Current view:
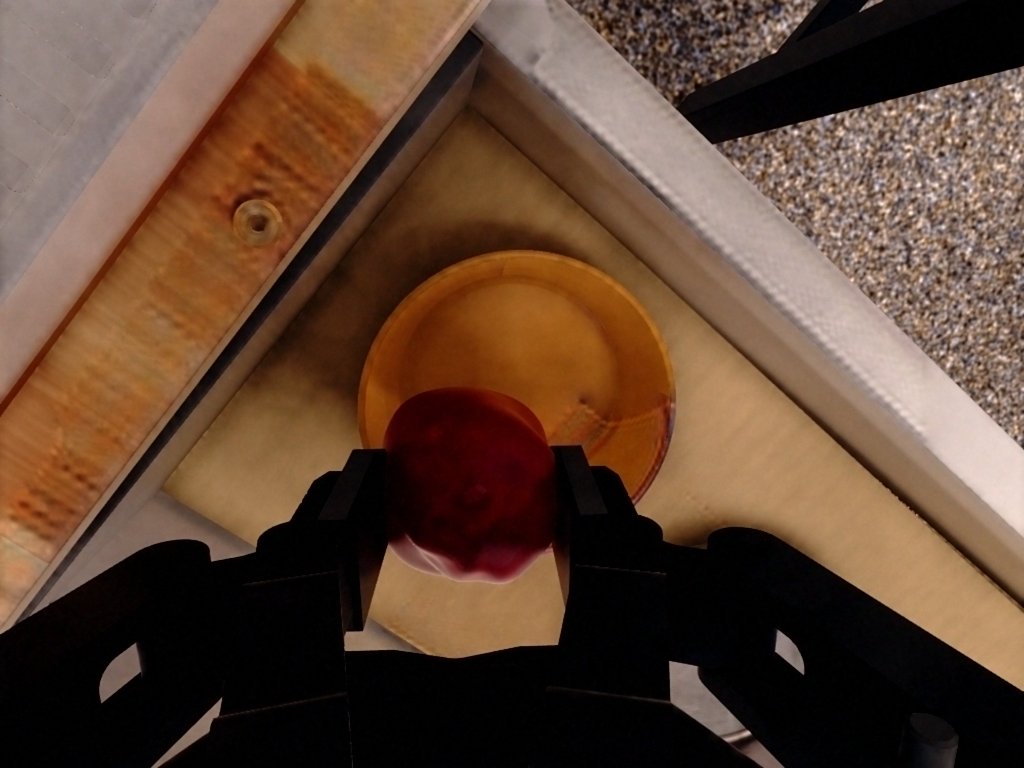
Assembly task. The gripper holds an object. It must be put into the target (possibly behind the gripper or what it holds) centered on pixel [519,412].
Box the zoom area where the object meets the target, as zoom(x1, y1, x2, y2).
zoom(150, 138, 780, 768)
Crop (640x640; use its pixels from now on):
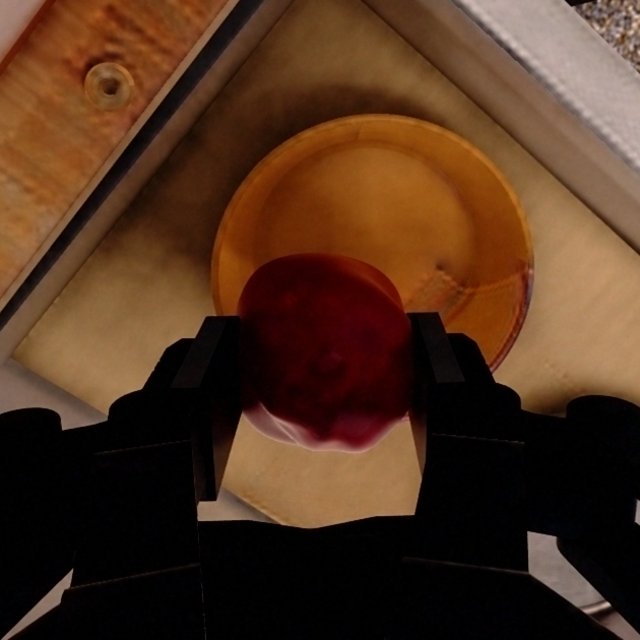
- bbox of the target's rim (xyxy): [220, 122, 526, 417]
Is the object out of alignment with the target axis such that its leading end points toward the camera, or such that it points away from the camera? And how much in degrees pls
1° toward
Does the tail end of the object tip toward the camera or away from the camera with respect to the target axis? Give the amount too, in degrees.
1° away
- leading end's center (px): (318, 329)
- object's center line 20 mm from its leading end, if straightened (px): (321, 360)
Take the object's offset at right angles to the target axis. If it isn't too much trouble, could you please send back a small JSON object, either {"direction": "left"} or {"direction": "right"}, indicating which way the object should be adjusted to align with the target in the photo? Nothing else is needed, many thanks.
{"direction": "right"}
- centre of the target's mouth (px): (375, 279)
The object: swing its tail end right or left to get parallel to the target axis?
left
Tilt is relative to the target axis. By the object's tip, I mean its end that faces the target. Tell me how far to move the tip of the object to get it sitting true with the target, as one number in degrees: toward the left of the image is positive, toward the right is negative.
-5°
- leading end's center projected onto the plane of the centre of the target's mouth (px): (317, 319)
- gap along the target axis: 8 mm
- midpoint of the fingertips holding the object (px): (323, 365)
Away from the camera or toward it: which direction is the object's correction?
Toward the camera.
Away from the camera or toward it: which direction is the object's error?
Away from the camera.
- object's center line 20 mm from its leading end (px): (329, 360)
